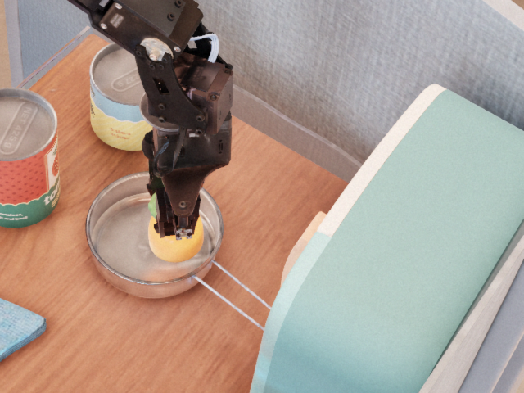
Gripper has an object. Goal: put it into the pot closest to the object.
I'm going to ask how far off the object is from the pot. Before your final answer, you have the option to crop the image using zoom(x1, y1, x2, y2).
zoom(80, 90, 380, 390)
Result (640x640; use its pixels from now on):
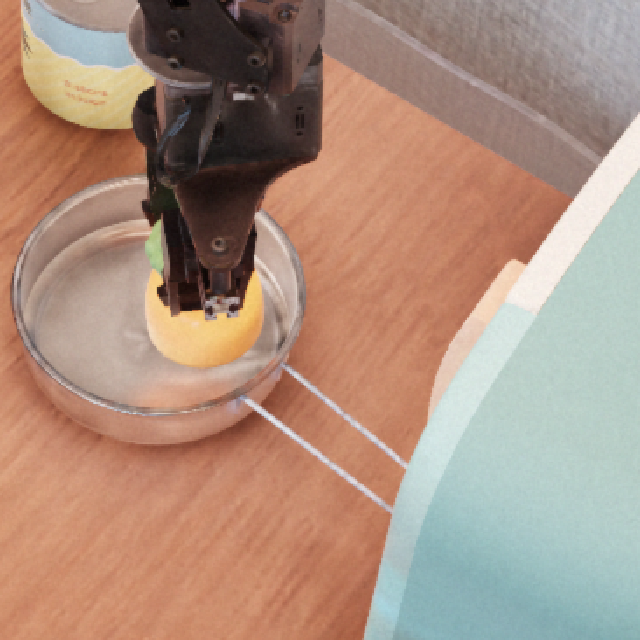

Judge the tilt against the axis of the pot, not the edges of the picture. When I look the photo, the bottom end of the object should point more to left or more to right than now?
left

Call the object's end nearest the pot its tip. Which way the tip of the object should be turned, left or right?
It should be turned to the left.

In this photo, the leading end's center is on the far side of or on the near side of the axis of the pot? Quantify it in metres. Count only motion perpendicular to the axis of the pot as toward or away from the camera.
near side, 0.0160 m

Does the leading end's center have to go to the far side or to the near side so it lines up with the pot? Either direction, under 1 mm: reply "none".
far side
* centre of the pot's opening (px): (159, 289)
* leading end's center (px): (205, 321)
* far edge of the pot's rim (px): (168, 177)
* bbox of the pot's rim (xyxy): [20, 178, 297, 406]
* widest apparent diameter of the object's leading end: 116 px
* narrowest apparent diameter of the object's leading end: 94 px
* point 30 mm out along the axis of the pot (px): (162, 235)
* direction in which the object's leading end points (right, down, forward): [-0.02, 0.60, 0.80]
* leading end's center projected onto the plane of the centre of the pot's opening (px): (204, 331)
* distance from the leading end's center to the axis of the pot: 0.0225 m
